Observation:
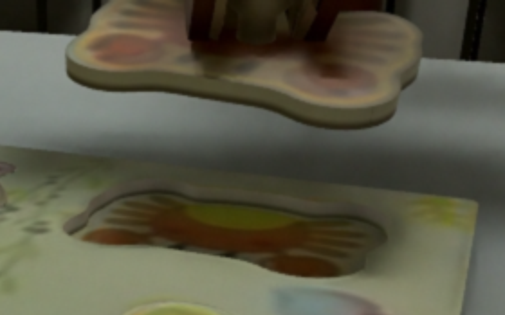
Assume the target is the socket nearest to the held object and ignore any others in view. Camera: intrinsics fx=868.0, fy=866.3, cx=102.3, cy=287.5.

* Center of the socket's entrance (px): (226, 221)
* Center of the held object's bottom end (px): (242, 58)
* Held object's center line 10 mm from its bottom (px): (247, 3)
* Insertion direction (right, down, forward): [0.00, 0.92, 0.40]
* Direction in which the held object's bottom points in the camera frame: [0.01, 0.79, 0.61]
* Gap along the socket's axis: 31 mm
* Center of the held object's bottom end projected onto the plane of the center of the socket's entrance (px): (232, 221)
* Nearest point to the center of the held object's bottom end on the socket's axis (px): (236, 58)
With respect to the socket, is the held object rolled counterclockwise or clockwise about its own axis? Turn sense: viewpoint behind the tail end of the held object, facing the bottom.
Counterclockwise
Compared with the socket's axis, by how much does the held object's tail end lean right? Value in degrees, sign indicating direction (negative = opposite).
1.4
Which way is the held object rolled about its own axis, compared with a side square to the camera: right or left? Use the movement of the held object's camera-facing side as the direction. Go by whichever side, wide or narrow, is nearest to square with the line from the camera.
Left
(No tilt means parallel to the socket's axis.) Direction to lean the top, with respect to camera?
Away from the camera.
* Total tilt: 14.3 deg
